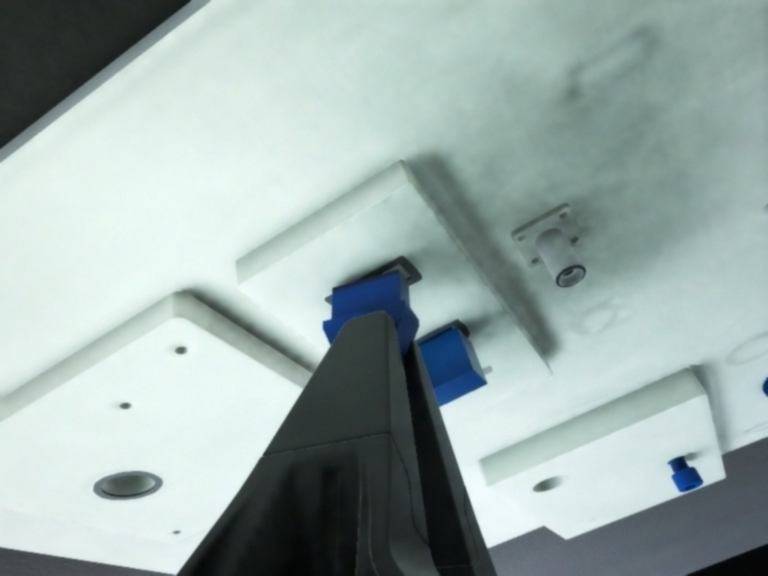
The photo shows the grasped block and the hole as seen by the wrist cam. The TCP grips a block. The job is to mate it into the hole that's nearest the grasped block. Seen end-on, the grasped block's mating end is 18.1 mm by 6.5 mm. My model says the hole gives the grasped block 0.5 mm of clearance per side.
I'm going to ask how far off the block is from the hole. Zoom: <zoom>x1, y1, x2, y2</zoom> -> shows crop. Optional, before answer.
<zoom>300, 170, 480, 350</zoom>
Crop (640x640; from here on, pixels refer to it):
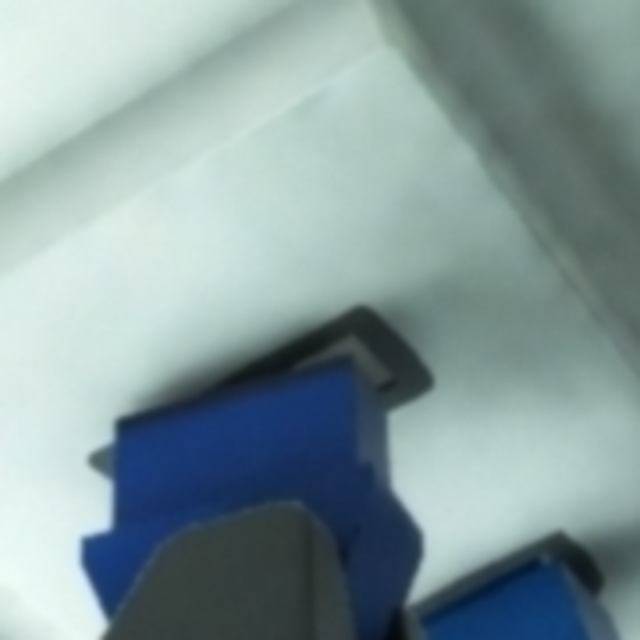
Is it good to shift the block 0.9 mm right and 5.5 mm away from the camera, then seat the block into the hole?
No. Tilt the block's back end 12° right and 3° towards the camera, pivoting on its leading end. Roll it 6° counterclockwise, as seen from its back end. Then make that move, and push it straight in.
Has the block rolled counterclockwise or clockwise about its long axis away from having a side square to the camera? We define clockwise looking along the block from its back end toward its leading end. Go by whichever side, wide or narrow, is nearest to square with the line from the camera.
Counterclockwise
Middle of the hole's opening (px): x=265, y=420
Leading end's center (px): x=250, y=411
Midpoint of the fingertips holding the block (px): x=271, y=564
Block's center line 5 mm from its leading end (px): x=250, y=470
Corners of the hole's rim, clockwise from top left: x=129, y=458, x=353, y=332, x=401, y=384, x=182, y=503
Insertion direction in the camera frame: [-0.22, -0.74, 0.63]
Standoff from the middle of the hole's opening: 3.2 mm
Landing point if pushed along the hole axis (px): x=240, y=377
